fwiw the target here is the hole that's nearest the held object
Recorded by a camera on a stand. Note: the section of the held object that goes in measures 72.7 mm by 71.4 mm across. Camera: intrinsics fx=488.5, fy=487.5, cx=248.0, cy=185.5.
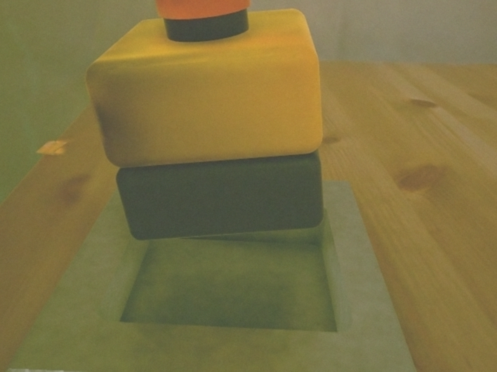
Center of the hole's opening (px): [231, 251]

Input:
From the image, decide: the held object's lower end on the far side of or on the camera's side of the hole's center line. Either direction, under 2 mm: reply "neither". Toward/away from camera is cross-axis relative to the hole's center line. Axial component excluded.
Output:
Far side
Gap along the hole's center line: 7 mm

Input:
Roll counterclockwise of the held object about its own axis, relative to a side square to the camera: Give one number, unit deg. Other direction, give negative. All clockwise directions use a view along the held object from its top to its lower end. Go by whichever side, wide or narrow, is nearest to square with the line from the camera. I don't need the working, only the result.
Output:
-8.2

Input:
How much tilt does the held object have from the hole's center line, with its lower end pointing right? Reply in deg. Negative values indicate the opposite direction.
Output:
+8.6

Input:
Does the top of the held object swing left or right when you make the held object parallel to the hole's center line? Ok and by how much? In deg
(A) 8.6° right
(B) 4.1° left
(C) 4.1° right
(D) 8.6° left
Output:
A

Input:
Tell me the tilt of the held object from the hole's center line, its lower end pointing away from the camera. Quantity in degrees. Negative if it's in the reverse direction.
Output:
+1.0
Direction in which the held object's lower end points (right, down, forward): [0.12, 0.88, 0.46]
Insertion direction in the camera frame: [-0.03, 0.90, 0.45]

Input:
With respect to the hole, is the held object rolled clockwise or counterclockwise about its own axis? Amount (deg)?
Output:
Clockwise, 0.9°
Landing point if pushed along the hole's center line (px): [232, 205]
